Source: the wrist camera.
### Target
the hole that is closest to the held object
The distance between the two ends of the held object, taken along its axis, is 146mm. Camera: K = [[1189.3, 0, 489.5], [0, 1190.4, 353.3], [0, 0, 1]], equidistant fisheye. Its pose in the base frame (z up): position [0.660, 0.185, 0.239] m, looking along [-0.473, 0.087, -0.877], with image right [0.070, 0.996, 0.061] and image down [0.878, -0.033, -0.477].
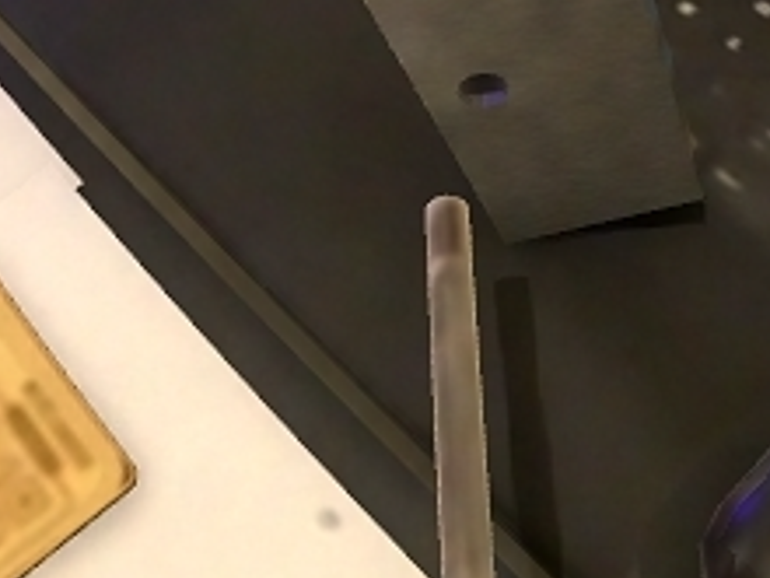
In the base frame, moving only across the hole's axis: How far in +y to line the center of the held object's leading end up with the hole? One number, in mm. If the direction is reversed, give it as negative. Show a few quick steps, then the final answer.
Move right ≈ 8.8 mm, along [0.00, 1.00, 0.09]
Move away from the camera ≈ 2.6 mm, along [0.00, 0.09, -1.00]
y: 8.8 × 1.0 + 2.6 × 0.09 = 9.0 mm
So: 9.0
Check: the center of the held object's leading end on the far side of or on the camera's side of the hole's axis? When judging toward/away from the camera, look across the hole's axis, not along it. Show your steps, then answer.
Leading end at [446, 209], hole at [483, 90]
Gap along the axis ≈ 31.0 mm
Pushed straight in, it lands at [439, 85]
Its miss has a component of 8.5 px towards the camera
Scale that way ≈ 3.22 px/mm
Offset = 8.5 / 3.22 = 2.6 mm
So: camera's side
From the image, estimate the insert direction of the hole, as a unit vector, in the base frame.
[-1.00, 0.00, 0.00]
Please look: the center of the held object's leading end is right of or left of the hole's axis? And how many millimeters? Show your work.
Leading end at [446, 209], hole at [483, 90]
Gap along the axis ≈ 31.0 mm
Pushed straight in, it lands at [439, 85]
Its miss has a component of 43.3 px left
Scale that way ≈ 4.93 px/mm
Offset = 43.3 / 4.93 = 8.8 mm
So: 8.8 mm left
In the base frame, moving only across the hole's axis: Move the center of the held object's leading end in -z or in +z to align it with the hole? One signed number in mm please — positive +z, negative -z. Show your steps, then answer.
Move right ≈ 8.8 mm, along [0.00, 1.00, 0.09]
Move away from the camera ≈ 2.6 mm, along [0.00, 0.09, -1.00]
z: 8.8 × 0.09 + 2.6 × -1.0 = -1.8 mm
So: -1.8
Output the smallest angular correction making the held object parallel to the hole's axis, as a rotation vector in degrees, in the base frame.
[0, 5, 1]
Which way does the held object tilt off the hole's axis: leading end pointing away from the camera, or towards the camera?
away
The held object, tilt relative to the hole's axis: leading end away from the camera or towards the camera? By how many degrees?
5° away
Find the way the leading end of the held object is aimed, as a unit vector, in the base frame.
[-1.00, 0.01, -0.09]
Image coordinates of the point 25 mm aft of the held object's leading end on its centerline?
[453, 318]
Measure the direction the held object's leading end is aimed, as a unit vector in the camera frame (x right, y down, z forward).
[-0.06, -0.83, 0.55]
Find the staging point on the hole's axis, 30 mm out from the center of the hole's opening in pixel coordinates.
[493, 209]
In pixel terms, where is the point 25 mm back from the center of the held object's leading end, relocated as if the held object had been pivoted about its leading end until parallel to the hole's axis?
[454, 325]
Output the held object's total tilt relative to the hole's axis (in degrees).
5
